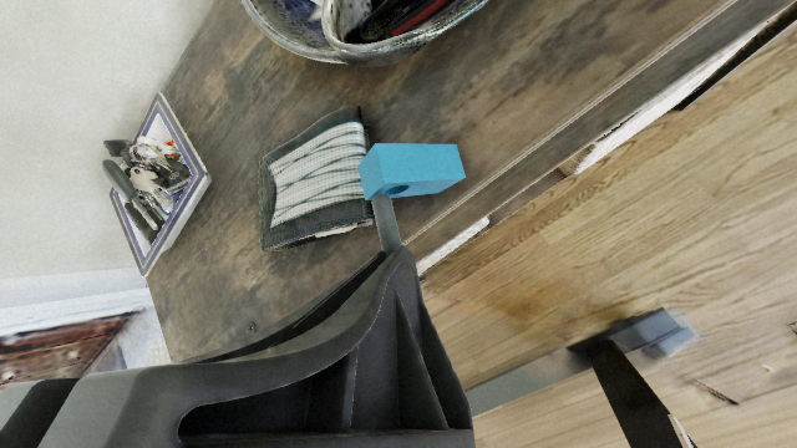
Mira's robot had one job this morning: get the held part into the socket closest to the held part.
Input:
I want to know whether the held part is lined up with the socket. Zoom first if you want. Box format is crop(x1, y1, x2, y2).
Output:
crop(320, 130, 450, 260)
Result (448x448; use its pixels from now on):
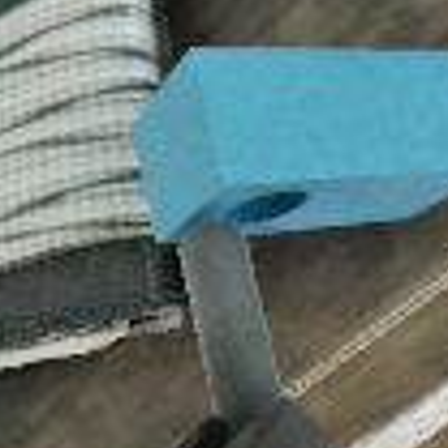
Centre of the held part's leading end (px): (208, 230)
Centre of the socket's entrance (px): (263, 208)
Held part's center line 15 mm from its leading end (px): (230, 320)
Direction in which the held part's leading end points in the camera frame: [-0.23, -0.96, 0.14]
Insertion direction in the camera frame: [-0.24, -0.96, 0.14]
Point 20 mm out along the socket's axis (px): (292, 325)
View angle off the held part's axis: 75.5°
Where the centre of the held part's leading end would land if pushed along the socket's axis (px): (205, 215)
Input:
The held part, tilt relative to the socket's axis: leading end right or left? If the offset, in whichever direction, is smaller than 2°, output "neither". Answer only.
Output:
neither
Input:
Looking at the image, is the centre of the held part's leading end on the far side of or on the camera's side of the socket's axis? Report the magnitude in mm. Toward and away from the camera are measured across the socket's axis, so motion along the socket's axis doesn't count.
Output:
Hard to tell from this view: somewhere between 12.0 mm to the camera's side and 0.0 mm. A closer look or another angle would help.
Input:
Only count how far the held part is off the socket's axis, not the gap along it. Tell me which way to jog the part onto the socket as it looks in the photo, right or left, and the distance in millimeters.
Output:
Right, 9.4 millimeters
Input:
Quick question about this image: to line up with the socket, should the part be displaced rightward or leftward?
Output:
It should be displaced rightward.
